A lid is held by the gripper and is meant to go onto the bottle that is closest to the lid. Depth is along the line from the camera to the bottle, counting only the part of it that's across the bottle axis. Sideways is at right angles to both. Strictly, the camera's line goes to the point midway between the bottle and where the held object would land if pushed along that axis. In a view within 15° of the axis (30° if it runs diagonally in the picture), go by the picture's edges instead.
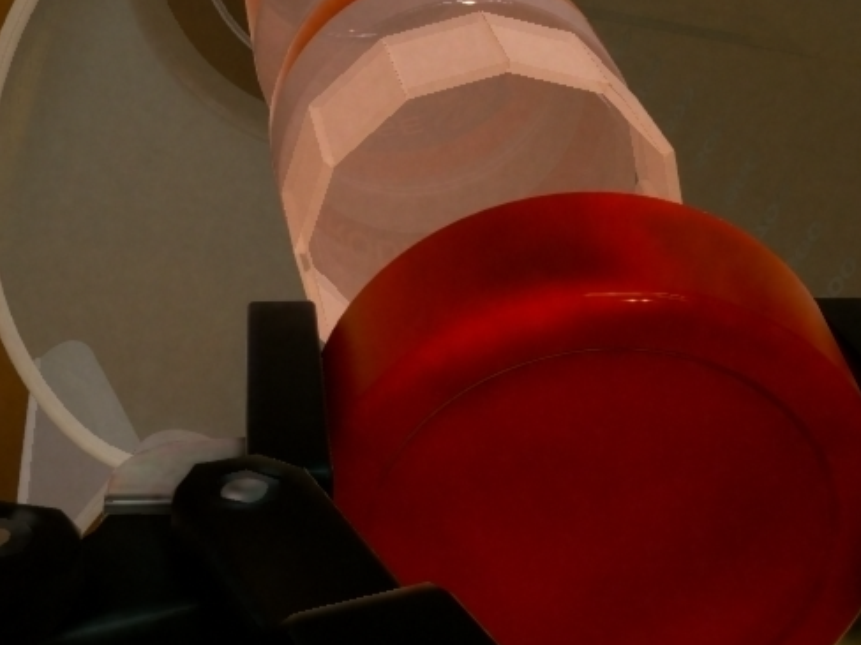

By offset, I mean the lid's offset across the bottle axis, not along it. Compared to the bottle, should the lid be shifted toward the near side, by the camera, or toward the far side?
Toward the near side, 2.4 mm.
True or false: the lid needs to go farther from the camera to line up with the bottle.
False
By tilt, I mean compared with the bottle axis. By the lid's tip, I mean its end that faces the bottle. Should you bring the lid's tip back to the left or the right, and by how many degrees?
The left, 5°
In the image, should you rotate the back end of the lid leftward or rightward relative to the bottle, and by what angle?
Rightward, 5°
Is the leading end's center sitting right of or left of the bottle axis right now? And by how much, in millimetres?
right, 0.2 mm
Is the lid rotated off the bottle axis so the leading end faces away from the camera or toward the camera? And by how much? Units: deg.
away, 3°
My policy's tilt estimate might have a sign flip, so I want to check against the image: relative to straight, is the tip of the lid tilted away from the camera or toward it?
The tip is tilted away from the camera.
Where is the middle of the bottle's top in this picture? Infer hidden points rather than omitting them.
(493, 246)
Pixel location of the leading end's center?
(571, 423)
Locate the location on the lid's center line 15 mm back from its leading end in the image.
(594, 516)
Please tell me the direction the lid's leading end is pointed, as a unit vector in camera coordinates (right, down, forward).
[0.00, -0.44, 0.90]
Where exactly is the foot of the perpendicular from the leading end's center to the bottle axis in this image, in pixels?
(562, 407)
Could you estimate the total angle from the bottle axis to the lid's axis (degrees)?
6°
